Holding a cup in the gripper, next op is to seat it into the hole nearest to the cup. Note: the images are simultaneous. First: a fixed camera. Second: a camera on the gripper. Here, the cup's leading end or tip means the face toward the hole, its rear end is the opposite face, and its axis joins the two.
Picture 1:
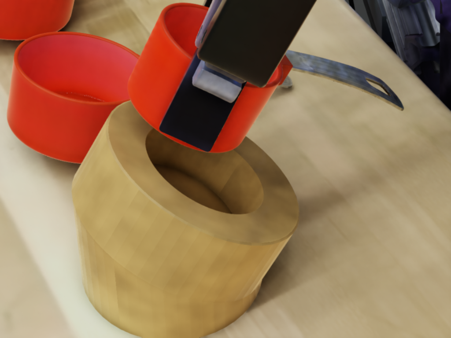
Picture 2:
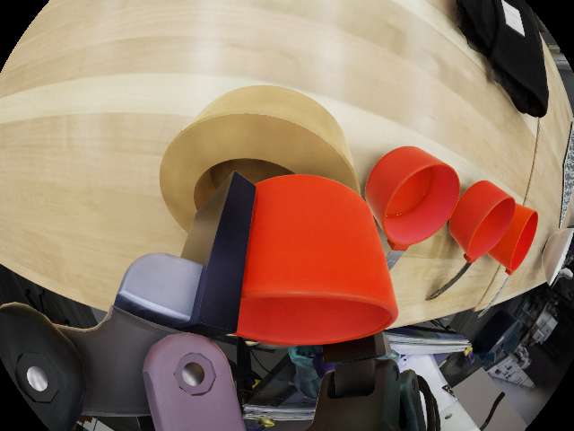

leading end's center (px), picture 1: (182, 114)
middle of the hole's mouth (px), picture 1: (205, 168)
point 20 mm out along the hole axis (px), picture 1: (228, 130)
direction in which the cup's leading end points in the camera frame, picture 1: [-0.45, 0.76, 0.47]
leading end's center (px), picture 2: (299, 228)
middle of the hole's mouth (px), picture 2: (254, 212)
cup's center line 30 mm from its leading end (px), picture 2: (297, 311)
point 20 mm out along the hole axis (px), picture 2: (244, 253)
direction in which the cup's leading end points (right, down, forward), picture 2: [0.05, -0.74, 0.67]
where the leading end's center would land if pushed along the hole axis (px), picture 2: (300, 205)
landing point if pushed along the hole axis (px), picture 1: (169, 136)
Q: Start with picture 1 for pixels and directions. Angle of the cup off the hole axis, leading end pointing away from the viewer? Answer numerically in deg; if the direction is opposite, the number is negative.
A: -1
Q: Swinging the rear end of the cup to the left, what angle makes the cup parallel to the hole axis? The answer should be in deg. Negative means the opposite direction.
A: -1
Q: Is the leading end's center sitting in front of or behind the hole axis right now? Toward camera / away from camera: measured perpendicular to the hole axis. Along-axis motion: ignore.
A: behind
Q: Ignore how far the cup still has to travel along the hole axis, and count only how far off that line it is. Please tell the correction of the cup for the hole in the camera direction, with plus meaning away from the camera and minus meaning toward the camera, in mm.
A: -7 mm
